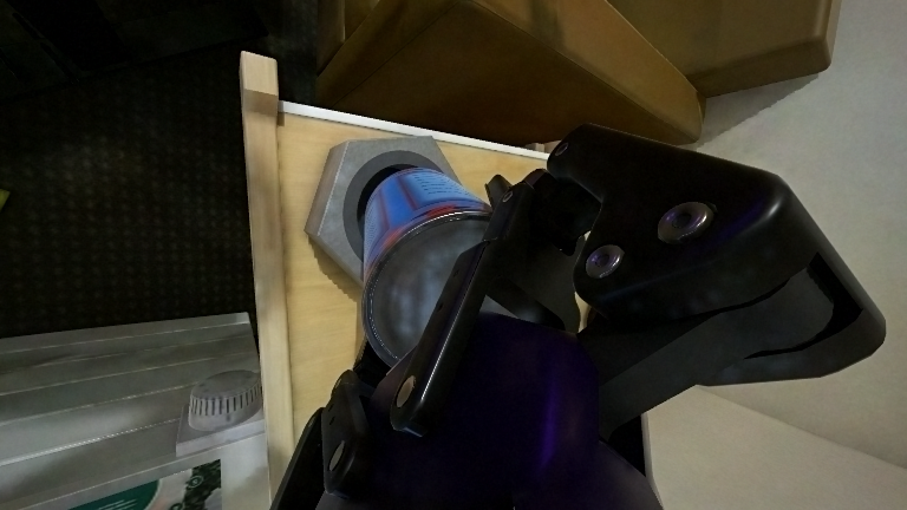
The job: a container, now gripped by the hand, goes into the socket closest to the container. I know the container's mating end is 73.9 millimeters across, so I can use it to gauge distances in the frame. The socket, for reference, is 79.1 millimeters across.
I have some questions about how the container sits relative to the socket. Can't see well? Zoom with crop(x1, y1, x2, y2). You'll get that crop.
crop(260, 90, 550, 380)
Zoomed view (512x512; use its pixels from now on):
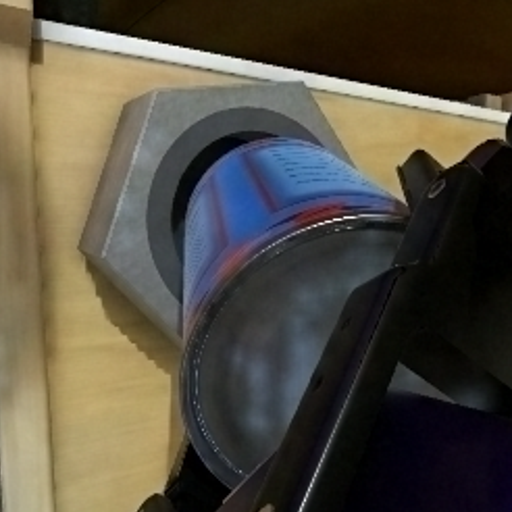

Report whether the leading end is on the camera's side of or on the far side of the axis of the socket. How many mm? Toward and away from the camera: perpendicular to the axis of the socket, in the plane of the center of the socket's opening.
Camera's side, 4.2 mm

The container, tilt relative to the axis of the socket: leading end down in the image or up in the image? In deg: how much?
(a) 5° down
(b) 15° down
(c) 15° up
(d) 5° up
c

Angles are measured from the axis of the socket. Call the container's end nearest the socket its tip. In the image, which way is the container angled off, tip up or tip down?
Tip up

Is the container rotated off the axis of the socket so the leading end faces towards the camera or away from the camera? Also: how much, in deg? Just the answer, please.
Away, 20°

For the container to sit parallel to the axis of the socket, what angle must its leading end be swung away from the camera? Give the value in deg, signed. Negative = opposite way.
-20

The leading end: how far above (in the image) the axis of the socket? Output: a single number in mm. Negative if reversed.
-2.6
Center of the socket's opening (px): x=259, y=223
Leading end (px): x=280, y=231
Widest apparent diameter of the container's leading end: 184 px
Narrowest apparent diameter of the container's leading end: 175 px
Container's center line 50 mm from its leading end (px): x=304, y=277
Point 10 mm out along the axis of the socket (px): x=270, y=224
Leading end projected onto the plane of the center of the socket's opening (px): x=250, y=228
